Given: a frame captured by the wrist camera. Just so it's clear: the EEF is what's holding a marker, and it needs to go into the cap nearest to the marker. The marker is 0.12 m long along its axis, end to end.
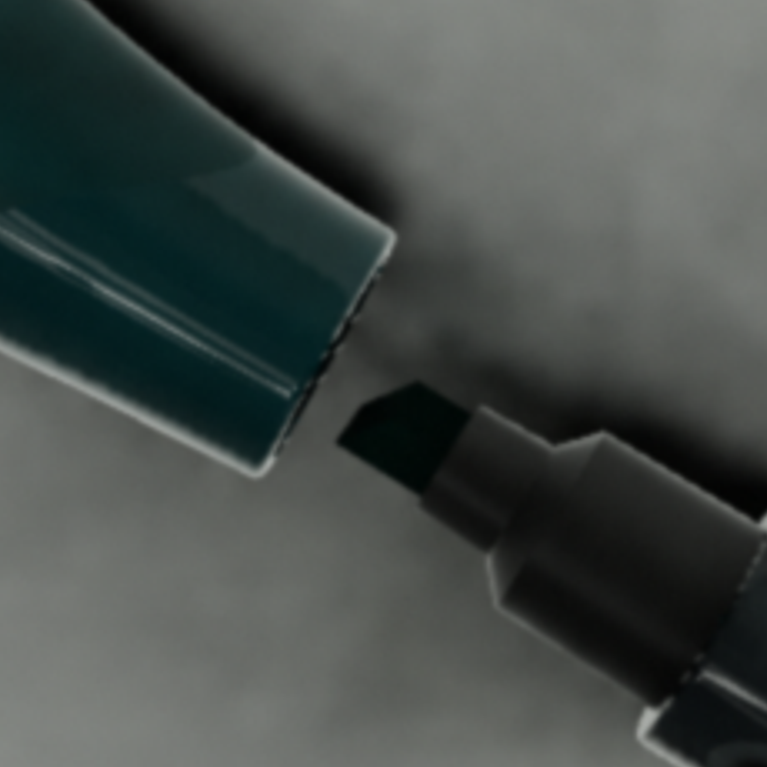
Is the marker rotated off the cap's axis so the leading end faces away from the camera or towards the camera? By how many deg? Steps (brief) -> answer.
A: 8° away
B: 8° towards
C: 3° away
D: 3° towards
If it were straight, the marker would be seen about 89° from end-on
It's seen about 86° from end-on
Its tail end leans 89 - 86 = 3° towards the camera, so its leading end points away from the camera
Final answer: C
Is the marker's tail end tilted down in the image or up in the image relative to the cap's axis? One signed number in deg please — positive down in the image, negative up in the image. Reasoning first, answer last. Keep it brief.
Leading end at [355, 409]
20 mm back along its center line: [643, 588]
If it were straight, that would be at [650, 573]
The difference has a component of 16.3 px down in the image
At about 16.91 px/mm, that's 16.3 / 16.91 = 1.0 mm
Its tail end leans asin(1.0 / 20) = 3° that way, so its leading end points up in the image
Final answer: 3
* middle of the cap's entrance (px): [329, 357]
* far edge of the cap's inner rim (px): [332, 359]
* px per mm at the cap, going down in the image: 17.3
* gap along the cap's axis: 2.8 mm
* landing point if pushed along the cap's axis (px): [314, 386]
